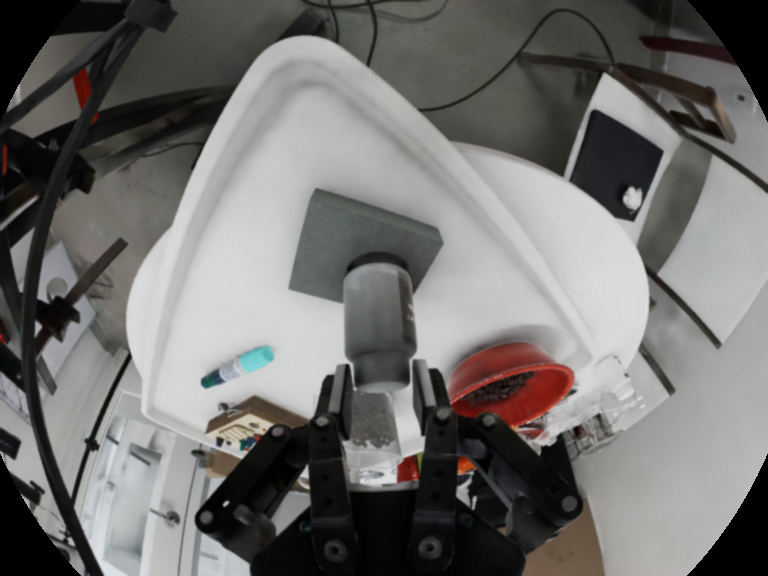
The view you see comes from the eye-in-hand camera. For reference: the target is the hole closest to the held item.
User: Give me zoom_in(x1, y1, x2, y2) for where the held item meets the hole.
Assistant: zoom_in(250, 140, 510, 400)
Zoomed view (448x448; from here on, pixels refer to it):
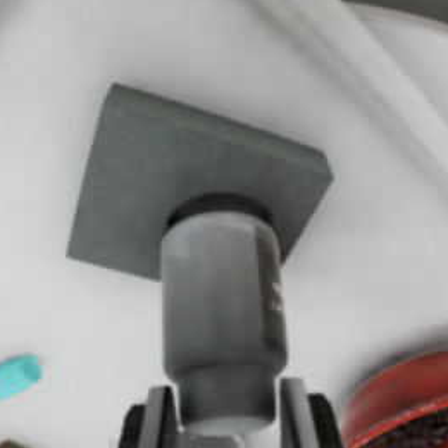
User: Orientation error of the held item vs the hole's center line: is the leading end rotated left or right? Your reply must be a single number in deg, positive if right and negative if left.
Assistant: -1
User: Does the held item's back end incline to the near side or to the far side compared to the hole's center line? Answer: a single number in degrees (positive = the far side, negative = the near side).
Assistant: 16
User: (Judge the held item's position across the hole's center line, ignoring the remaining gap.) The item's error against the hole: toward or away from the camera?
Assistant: Toward
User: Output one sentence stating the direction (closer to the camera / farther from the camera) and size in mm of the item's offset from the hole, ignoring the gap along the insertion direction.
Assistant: The item is 3.3 mm closer to the camera.
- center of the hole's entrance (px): (219, 236)
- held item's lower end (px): (218, 242)
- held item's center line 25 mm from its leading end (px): (221, 299)
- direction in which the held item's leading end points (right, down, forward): [-0.06, -0.83, 0.56]
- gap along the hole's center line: 7.9 mm
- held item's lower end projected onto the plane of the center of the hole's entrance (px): (218, 229)
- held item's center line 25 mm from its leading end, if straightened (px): (220, 287)
